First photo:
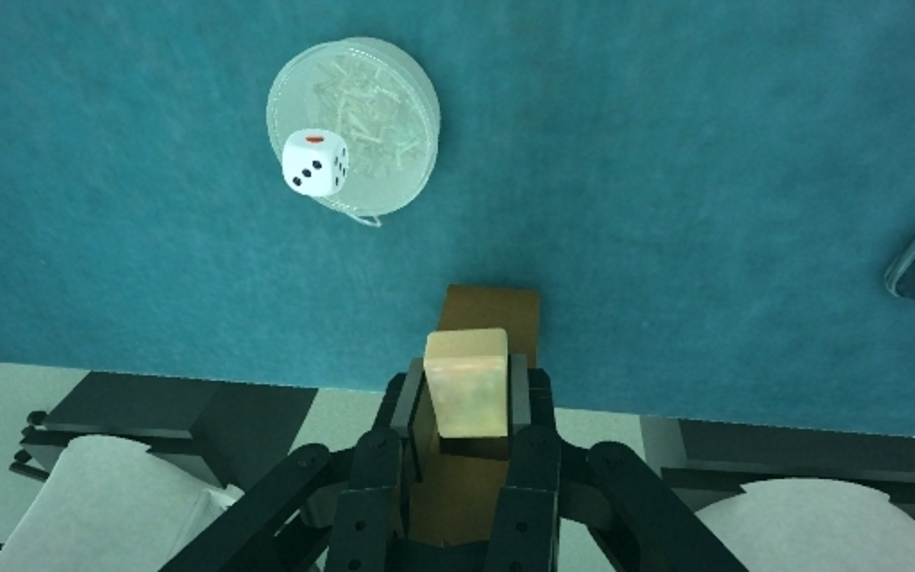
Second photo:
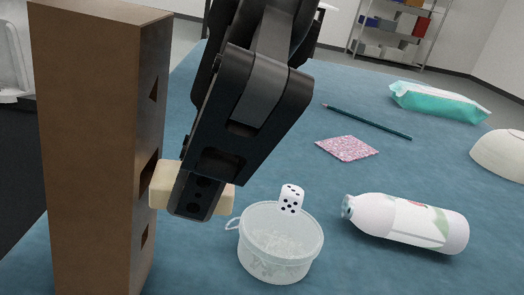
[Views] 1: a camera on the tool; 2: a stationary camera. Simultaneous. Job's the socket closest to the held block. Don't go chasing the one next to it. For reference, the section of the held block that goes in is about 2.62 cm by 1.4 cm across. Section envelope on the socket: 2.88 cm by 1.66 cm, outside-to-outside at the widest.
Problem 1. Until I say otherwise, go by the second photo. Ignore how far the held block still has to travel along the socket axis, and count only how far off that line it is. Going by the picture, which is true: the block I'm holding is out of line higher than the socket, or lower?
lower
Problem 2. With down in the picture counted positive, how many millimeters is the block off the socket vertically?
4.5 mm
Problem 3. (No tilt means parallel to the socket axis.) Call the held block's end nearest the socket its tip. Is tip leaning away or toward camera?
toward
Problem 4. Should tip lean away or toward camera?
away
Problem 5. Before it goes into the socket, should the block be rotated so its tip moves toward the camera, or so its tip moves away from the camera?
It should be rotated so its tip moves away from the camera.
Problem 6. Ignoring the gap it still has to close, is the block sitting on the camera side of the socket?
No
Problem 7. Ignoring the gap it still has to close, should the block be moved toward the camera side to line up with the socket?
Yes
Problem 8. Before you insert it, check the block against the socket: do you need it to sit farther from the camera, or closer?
Closer
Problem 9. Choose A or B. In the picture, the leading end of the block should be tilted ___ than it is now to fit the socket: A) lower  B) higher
B
